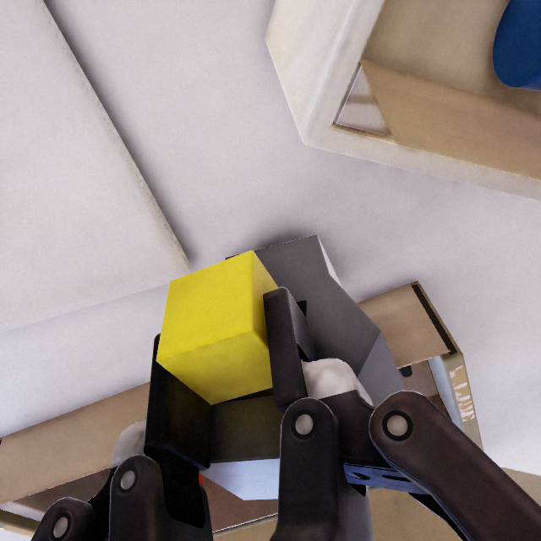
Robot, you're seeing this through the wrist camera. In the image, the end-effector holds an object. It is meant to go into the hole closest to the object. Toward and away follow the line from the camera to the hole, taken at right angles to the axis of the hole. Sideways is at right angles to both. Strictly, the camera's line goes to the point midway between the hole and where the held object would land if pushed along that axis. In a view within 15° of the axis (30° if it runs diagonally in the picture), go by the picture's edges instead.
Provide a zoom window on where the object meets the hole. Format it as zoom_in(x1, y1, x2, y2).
zoom_in(140, 260, 380, 500)
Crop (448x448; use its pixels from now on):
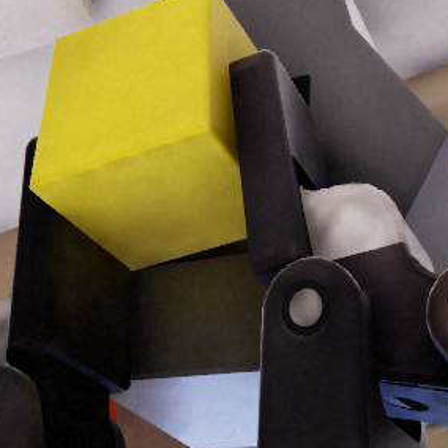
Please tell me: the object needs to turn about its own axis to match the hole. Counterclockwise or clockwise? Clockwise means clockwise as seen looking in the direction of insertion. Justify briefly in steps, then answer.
Across its leading end, its midline runs from (135, 194) to (286, 151)
Matched to the hole, that would run from (136, 186) to (286, 159)
So it's rolled about 7° counterclockwise
Final answer: Clockwise
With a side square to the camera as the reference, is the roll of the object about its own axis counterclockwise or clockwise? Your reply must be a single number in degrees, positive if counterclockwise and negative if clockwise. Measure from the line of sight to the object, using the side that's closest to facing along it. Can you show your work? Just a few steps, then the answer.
Across its leading end, its midline runs from (135, 194) to (286, 151)
Square to the camera, that would run from (145, 232) to (270, 116)
So it's rolled about 34° clockwise
Final answer: -34
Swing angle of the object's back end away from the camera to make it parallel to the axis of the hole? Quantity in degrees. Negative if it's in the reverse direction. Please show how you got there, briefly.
If it were straight, the object would be seen about 41° from end-on
It's seen about 42° from end-on
Its back end leans 42 - 41 = 1° farther from the camera, so its leading end points closer to the camera
Final answer: -1
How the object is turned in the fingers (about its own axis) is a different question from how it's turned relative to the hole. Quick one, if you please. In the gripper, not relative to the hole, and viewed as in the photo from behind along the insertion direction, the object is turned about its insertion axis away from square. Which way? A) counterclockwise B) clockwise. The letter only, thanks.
B
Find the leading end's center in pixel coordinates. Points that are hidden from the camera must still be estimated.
(208, 173)
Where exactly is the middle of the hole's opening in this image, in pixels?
(220, 168)
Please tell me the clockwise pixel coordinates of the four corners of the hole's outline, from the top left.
(151, 106), (310, 74), (307, 247), (123, 270)
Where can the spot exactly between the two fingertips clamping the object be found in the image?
(170, 122)
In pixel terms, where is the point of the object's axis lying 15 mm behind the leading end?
(168, 127)
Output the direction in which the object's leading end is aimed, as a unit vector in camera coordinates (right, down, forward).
[0.42, 0.62, 0.66]
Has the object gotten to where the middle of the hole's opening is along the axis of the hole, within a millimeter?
Yes
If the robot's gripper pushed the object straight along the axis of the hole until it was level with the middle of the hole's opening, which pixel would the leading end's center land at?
(210, 176)
